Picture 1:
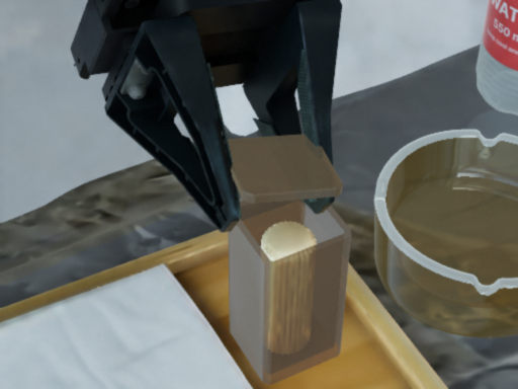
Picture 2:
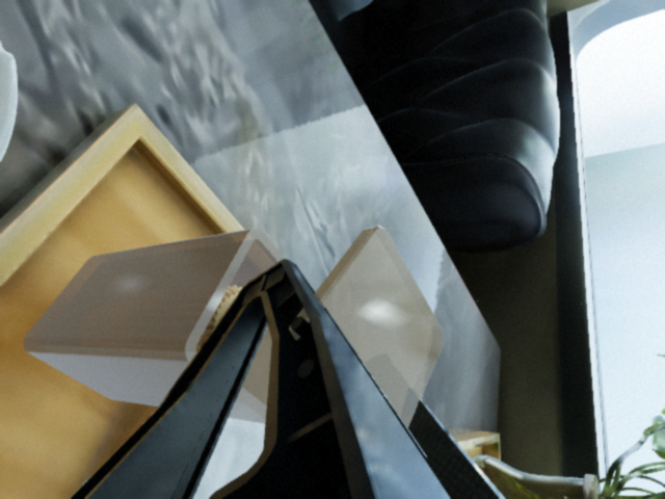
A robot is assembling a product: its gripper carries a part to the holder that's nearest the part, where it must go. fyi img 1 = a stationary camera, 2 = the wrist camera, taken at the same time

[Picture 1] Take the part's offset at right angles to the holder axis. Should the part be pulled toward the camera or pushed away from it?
pushed
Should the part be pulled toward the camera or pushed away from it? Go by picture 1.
pushed
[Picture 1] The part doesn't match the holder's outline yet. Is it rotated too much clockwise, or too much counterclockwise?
It's rotated too much clockwise.
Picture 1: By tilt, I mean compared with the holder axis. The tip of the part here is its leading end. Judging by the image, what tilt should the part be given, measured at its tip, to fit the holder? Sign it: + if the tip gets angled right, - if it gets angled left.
5°
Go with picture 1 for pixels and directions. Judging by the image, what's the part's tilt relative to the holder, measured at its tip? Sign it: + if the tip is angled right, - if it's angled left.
-5°
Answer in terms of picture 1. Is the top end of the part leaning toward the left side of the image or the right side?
Right side
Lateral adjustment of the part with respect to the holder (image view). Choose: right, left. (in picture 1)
Right
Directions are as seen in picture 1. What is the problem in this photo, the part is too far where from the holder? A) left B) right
A
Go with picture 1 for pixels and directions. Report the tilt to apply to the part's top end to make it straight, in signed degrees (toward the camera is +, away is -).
+9°
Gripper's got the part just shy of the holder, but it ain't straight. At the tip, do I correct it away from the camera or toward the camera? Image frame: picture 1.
Away
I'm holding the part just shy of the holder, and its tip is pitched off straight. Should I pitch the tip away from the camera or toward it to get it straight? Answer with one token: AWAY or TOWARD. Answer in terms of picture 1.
AWAY
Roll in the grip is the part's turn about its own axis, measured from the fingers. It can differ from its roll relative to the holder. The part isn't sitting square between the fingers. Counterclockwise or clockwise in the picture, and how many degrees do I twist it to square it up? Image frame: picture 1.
Counterclockwise, 12°
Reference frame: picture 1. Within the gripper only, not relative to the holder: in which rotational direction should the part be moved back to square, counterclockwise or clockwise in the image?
Counterclockwise
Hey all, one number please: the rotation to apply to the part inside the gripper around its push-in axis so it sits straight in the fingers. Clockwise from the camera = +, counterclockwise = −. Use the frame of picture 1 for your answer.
-12°
